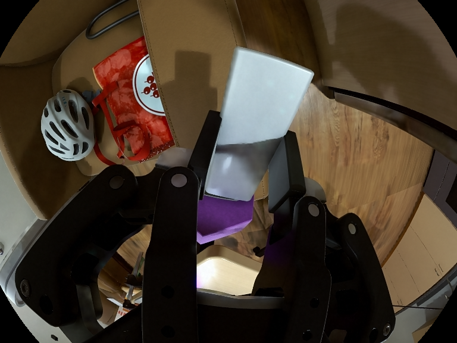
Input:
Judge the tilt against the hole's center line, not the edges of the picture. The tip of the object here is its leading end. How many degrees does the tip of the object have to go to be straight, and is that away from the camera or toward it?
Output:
7°, away from the camera

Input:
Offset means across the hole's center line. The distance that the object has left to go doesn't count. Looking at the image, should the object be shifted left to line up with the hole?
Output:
Yes
